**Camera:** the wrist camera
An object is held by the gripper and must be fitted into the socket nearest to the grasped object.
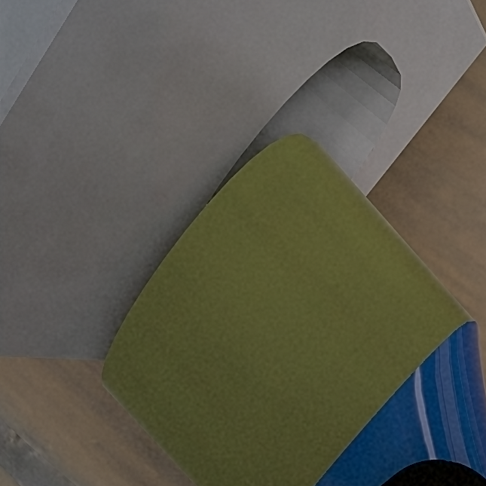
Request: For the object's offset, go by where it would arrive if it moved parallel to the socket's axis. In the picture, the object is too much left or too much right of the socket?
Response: Too much left

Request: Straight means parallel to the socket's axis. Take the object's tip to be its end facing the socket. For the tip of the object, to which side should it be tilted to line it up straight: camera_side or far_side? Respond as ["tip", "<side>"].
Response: ["tip", "far_side"]

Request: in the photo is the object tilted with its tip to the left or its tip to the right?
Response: left
